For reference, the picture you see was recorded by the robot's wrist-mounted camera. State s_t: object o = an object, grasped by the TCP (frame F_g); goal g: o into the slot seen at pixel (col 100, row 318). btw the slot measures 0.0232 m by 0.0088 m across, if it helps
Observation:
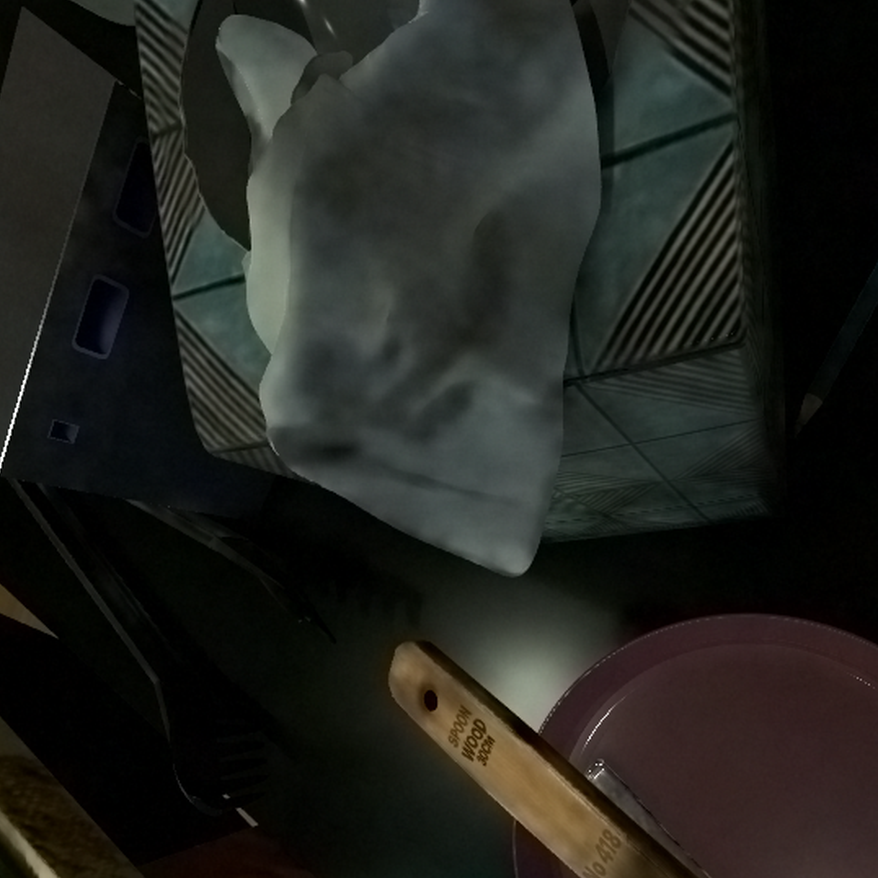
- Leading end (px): (400, 660)
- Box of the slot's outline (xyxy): [73, 276, 127, 356]
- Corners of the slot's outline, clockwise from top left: (94, 276), (127, 292), (106, 356), (73, 344)
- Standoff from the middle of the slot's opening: 156.8 mm
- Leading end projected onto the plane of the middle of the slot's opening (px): (95, 377)
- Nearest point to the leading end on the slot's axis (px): (423, 607)

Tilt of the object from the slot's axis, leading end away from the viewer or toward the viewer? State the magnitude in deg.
Away, 15°

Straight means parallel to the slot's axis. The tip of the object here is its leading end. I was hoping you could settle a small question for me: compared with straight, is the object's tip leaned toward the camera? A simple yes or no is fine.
No

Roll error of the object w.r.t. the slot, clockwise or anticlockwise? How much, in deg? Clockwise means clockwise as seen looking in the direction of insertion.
Anticlockwise, 9°

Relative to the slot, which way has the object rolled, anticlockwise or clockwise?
Anticlockwise

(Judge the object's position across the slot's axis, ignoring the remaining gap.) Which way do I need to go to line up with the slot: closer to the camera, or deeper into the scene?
Closer to the camera.

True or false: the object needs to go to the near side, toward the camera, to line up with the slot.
True
